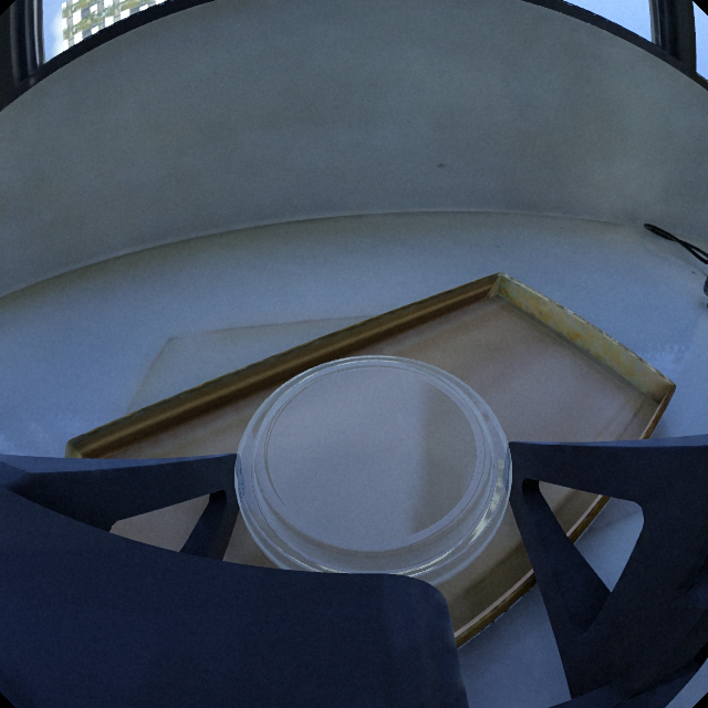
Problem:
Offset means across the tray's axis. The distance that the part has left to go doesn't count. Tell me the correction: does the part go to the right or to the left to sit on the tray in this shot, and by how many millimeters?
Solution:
To the right, 8.8 millimeters
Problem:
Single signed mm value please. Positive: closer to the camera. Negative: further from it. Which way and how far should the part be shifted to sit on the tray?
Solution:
-14.9
